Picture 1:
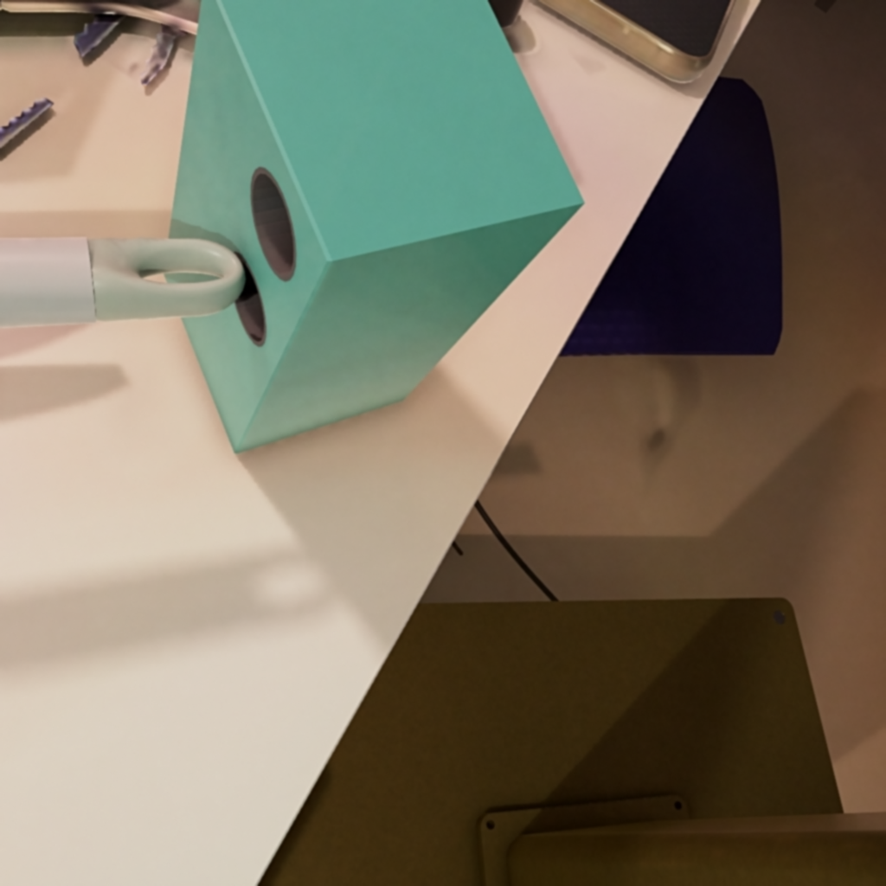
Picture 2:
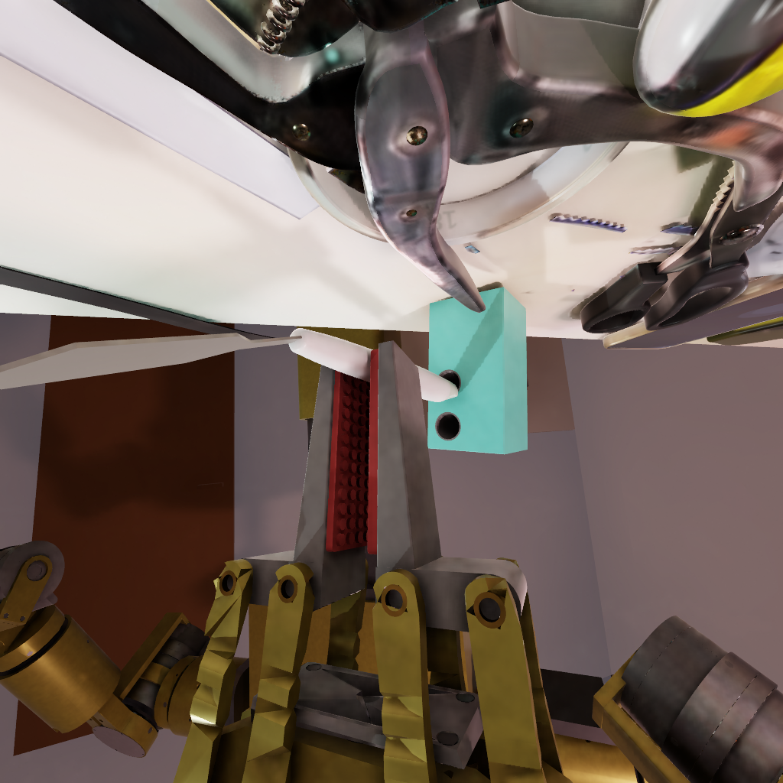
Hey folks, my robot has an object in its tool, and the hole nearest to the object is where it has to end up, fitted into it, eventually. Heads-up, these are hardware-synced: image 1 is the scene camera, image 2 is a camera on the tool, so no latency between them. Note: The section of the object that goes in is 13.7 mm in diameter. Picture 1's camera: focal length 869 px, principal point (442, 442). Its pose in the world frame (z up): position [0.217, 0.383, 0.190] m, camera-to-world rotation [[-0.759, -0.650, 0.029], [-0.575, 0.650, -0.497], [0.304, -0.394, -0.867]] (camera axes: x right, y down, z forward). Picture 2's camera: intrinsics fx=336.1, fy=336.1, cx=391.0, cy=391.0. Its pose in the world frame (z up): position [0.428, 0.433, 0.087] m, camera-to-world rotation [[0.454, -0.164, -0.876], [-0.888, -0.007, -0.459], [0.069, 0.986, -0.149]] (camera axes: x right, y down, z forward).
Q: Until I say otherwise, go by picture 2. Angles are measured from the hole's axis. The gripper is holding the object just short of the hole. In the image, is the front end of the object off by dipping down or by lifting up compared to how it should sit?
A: down
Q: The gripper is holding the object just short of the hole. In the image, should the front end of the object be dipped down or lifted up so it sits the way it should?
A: up
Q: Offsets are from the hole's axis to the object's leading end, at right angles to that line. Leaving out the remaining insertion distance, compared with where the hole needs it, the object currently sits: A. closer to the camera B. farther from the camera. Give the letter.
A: A
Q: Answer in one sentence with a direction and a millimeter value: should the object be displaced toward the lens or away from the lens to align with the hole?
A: It should be displaced 3.0 mm away from the lens.
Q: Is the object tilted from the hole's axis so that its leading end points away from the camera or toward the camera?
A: away
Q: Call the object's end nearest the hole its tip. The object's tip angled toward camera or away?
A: away
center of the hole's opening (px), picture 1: (247, 299)
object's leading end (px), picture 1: (244, 275)
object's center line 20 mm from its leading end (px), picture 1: (122, 279)
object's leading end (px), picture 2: (450, 393)
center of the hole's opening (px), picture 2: (447, 383)
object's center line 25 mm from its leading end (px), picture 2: (437, 389)
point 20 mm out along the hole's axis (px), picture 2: (431, 380)
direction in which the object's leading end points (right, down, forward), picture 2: [0.42, 0.09, 0.90]
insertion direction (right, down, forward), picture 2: [0.60, 0.08, 0.80]
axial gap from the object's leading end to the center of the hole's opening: 0.8 mm
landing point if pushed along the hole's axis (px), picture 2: (450, 393)
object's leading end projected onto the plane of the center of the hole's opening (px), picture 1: (248, 274)
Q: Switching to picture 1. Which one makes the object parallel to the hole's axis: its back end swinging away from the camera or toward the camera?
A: toward
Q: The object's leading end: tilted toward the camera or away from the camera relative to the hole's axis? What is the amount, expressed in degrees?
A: 5° toward
